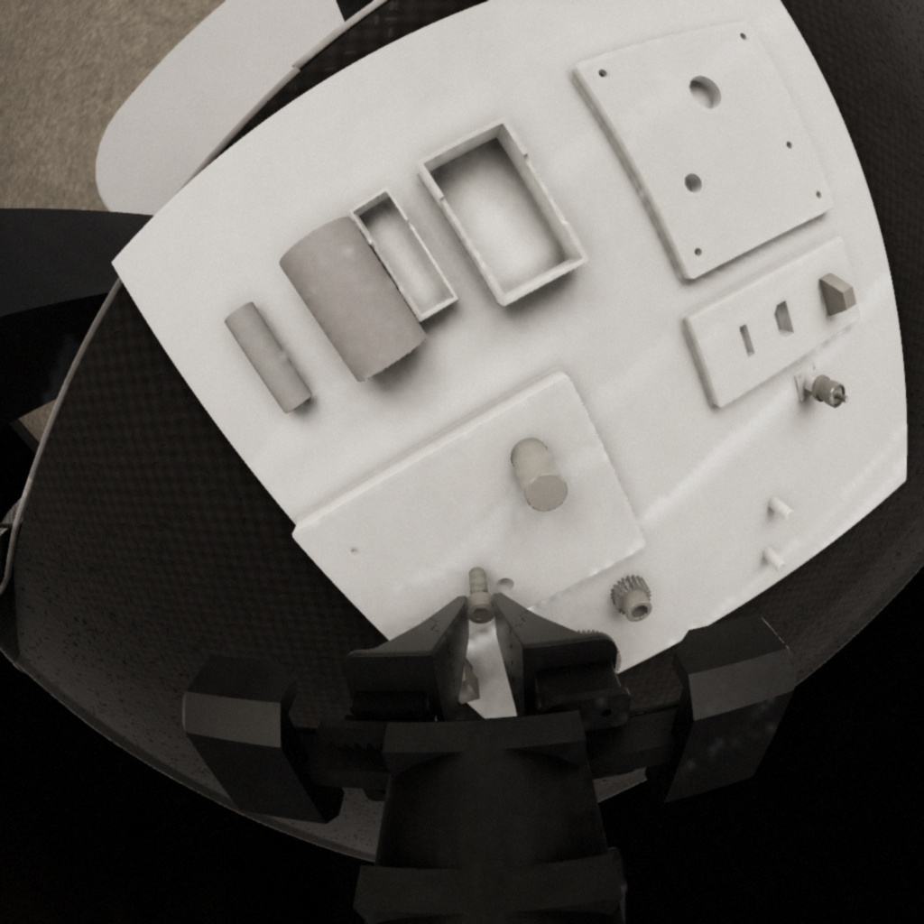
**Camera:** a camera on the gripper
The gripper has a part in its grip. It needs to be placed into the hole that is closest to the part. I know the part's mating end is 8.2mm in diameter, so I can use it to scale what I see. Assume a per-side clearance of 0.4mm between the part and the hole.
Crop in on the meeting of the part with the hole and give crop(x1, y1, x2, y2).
crop(420, 510, 530, 620)
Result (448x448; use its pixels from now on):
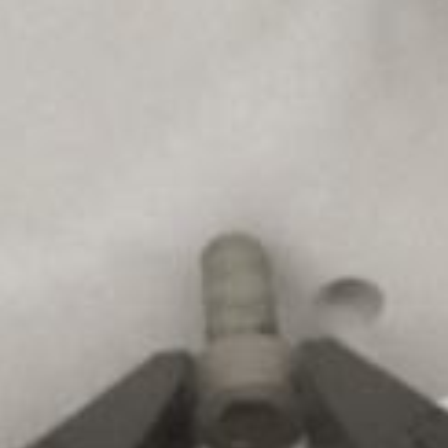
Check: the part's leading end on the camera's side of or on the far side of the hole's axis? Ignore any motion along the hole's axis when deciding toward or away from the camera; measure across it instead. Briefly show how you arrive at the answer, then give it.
Leading end at [234, 258], hole at [348, 306]
Gap along the axis ≈ 7.2 mm
Pushed straight in, it lands at [230, 222]
Its miss has a component of 102.1 px towards the camera
Scale that way ≈ 6.19 px/mm
Offset = 102.1 / 6.19 = 16.5 mm
So: Camera's side
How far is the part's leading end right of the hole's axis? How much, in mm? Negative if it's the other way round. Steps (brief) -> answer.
Leading end at [234, 258], hole at [348, 306]
Gap along the axis ≈ 7.2 mm
Pushed straight in, it lands at [230, 222]
Its miss has a component of 102.9 px left
Scale that way ≈ 8.03 px/mm
Offset = 102.9 / 8.03 = 12.8 mm
So: -12.8
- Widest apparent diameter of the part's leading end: 69 px
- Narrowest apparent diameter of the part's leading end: 52 px
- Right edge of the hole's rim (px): [383, 300]
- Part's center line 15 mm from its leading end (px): [242, 341]
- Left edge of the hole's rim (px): [313, 312]
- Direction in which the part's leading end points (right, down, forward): [-0.04, -0.42, 0.91]
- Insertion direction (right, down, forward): [-0.05, -0.41, 0.91]
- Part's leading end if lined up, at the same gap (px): [355, 343]
